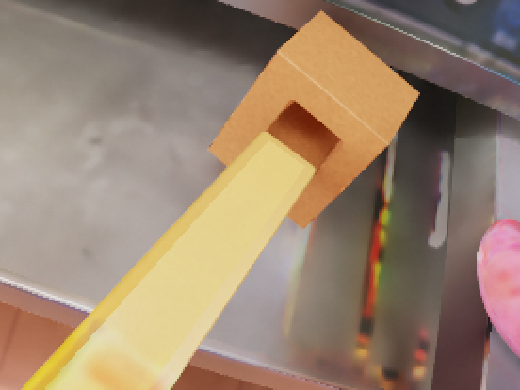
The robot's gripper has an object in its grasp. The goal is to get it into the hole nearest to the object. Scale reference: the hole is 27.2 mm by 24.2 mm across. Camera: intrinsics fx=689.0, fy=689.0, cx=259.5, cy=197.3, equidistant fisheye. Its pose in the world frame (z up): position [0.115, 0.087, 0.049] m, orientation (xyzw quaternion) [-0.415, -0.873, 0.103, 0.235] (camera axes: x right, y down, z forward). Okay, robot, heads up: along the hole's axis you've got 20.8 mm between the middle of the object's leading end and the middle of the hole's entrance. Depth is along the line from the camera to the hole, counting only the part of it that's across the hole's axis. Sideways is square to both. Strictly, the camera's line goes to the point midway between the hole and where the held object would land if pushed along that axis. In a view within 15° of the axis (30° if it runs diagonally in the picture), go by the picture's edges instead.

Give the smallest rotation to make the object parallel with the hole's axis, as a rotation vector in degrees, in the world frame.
[0, 4, 0]

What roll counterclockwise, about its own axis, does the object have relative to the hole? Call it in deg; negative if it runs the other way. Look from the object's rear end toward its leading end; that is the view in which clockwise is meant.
5.0

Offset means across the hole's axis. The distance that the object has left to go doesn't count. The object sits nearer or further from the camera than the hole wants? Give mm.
Further, 1.6 mm.

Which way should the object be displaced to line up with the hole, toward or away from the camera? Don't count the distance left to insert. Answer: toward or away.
toward

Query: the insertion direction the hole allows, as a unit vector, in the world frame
[-0.97, 0.00, -0.25]

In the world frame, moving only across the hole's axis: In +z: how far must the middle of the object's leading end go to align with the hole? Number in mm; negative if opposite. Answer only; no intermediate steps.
1.6

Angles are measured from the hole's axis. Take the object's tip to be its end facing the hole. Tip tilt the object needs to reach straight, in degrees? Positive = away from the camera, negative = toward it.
-4.5°

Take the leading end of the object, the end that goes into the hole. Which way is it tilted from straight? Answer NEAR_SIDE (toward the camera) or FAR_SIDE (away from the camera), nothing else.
FAR_SIDE

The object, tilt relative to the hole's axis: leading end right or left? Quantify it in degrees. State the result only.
left, 0.4 degrees

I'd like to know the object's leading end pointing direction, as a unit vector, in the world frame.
[-0.94, -0.01, -0.33]

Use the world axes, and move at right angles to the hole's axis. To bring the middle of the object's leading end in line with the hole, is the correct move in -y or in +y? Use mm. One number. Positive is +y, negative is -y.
0.6

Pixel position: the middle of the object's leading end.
(277, 167)

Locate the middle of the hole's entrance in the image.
(302, 138)

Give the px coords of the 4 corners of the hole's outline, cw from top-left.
(291, 97), (345, 142), (313, 177), (262, 134)

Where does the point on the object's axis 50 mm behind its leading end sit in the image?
(217, 243)

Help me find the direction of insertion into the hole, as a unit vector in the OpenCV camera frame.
[0.45, -0.56, 0.70]

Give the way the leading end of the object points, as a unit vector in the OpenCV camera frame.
[0.40, -0.52, 0.75]

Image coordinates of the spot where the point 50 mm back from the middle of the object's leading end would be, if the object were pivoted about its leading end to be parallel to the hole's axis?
(211, 248)

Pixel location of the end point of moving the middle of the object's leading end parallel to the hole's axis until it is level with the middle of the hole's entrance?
(299, 139)
